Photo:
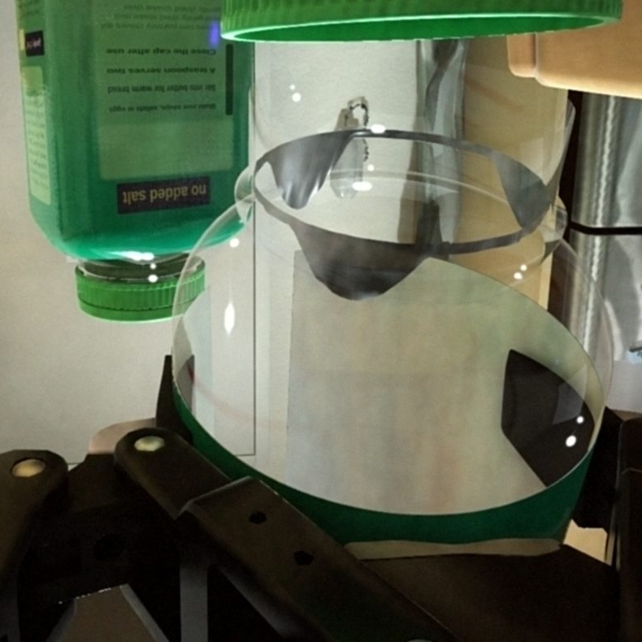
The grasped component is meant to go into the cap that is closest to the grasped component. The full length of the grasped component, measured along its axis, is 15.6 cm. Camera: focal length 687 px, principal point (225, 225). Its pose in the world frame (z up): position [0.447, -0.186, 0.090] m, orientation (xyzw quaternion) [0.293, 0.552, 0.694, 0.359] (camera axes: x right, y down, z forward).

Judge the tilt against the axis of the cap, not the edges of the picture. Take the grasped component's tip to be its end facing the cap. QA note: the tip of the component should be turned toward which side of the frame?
Left
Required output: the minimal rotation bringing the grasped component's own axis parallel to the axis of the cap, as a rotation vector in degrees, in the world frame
[8, -12, 0]
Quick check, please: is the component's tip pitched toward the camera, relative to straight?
Yes
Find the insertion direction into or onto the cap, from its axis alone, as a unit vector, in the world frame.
[0.00, 0.00, -1.00]
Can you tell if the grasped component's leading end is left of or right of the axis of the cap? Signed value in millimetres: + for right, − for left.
0.1
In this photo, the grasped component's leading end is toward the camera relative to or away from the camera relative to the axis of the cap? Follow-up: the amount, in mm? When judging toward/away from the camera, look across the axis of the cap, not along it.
Can't tell exactly from this view: somewhere between 5.0 mm toward and 8.0 mm away. I'd look again from closer, or from another side.
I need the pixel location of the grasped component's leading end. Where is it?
(404, 93)
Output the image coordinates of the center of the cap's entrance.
(406, 28)
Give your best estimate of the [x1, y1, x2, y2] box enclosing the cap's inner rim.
[234, 14, 604, 37]
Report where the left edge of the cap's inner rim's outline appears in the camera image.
(236, 32)
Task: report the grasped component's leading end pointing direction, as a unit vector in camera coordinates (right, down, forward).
[-0.01, -0.89, -0.46]
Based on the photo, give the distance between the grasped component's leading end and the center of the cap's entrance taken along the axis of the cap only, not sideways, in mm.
10.1
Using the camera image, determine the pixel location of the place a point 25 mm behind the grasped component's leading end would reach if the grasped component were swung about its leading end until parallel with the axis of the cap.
(397, 242)
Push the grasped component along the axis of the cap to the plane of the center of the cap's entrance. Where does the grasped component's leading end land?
(407, 28)
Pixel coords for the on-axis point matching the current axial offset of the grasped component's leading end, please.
(404, 93)
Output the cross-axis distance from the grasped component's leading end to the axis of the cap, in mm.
0.2
